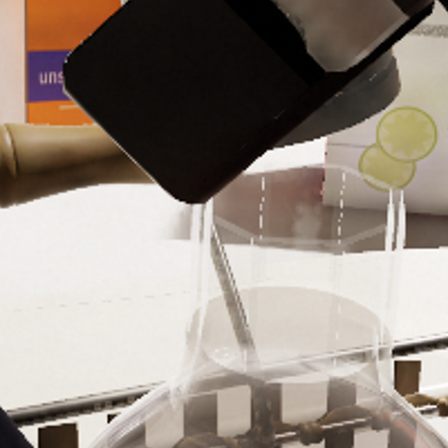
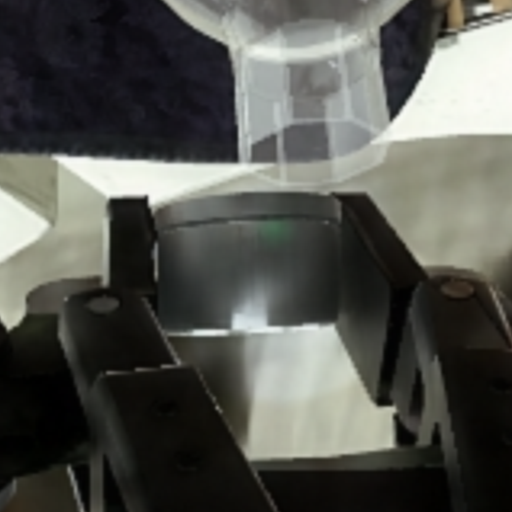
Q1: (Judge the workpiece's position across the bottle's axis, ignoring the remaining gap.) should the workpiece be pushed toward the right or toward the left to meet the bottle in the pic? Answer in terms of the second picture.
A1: toward the right

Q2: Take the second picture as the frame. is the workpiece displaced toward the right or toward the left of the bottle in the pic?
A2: toward the left

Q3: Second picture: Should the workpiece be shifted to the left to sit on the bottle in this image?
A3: No

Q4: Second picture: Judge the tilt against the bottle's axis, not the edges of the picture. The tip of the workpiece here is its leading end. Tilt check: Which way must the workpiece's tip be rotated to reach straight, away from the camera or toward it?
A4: The tip must be rotated 15° away from the camera.

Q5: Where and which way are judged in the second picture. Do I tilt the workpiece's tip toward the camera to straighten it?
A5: No.

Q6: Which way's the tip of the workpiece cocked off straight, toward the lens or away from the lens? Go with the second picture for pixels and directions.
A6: Toward

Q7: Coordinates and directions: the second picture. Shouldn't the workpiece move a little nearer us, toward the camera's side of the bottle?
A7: Yes

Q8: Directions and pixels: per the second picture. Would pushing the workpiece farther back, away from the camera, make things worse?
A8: Yes

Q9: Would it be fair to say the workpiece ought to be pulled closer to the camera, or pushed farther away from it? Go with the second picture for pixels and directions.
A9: pulled
